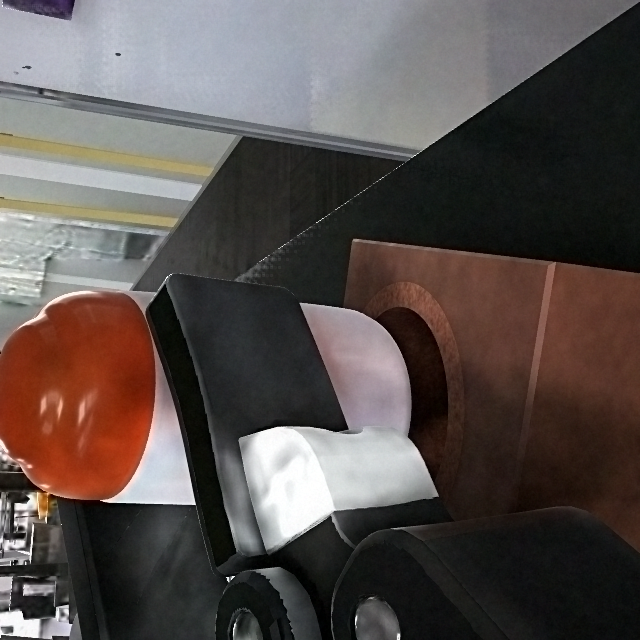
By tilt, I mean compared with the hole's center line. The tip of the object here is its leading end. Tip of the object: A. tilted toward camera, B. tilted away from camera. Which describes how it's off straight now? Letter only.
B
